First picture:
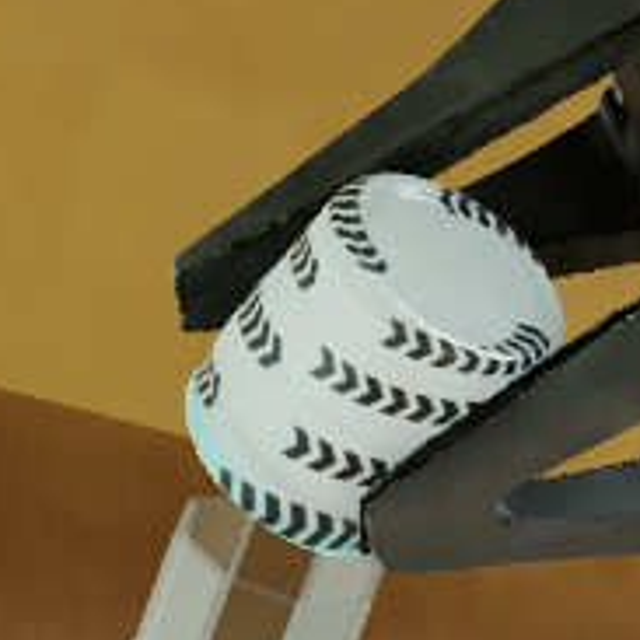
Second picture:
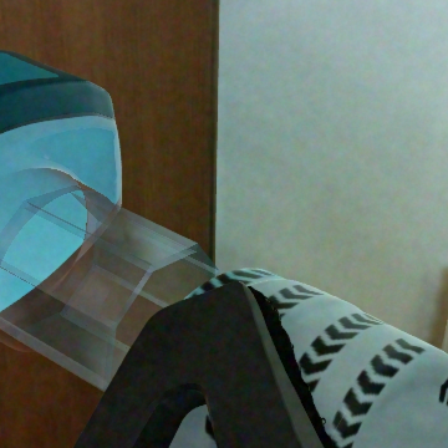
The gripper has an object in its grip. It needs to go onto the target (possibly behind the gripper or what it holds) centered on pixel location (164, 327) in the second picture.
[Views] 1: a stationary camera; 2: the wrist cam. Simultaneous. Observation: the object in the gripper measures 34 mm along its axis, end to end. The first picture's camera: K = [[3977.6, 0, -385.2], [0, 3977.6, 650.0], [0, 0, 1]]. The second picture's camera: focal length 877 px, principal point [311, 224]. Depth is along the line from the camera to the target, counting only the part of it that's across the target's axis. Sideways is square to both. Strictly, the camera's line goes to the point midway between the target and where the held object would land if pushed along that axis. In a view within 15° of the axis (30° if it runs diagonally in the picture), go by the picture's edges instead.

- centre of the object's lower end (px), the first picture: [299, 459]
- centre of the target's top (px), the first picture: [280, 550]
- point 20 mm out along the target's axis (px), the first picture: [334, 406]
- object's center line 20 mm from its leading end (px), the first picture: [388, 347]
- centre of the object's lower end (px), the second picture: [224, 372]
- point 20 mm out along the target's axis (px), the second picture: [275, 386]
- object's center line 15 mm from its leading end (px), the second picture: [294, 411]
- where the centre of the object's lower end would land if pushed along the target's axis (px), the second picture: [169, 342]
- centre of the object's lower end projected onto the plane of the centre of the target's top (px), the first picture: [271, 533]
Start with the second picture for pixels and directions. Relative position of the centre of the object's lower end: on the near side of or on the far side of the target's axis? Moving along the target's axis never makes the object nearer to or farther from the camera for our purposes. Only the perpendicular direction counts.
far side
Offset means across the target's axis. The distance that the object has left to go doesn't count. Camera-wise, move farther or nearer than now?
Nearer
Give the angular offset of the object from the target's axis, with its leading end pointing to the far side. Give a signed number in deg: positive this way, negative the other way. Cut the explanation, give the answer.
19
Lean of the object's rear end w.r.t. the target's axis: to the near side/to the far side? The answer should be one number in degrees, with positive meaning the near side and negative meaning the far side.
19
